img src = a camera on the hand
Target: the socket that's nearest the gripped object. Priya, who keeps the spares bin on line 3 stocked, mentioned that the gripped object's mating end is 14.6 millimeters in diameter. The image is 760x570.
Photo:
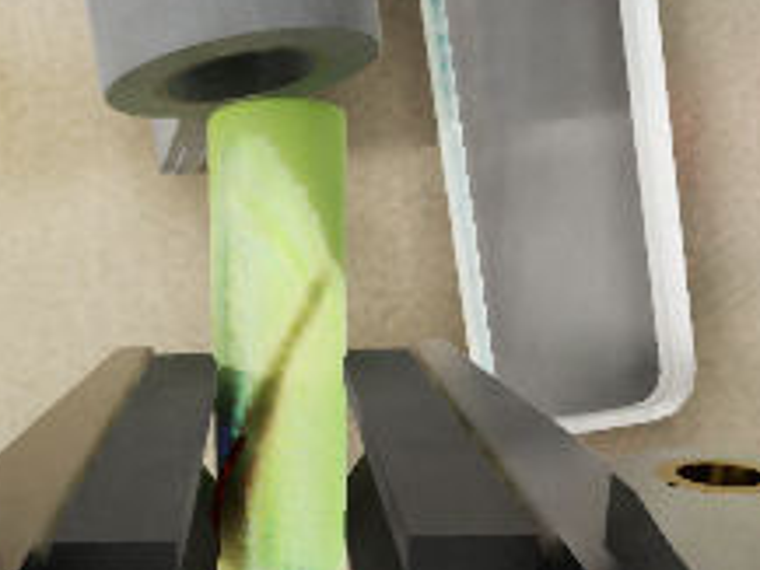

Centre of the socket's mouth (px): (241, 77)
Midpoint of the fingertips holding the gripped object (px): (280, 437)
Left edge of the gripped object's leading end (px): (208, 116)
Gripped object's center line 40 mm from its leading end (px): (281, 485)
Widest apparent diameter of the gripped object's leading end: 138 px
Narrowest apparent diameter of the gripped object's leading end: 34 px
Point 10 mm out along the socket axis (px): (257, 177)
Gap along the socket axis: 3.0 mm
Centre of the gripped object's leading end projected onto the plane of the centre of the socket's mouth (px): (272, 84)

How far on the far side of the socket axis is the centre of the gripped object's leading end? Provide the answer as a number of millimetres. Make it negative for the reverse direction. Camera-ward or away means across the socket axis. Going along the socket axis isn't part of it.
4.8

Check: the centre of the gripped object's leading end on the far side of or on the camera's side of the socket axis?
Far side

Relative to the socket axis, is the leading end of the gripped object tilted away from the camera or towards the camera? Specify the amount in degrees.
Away, 1°

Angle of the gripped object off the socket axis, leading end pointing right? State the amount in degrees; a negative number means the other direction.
8
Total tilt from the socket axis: 8°
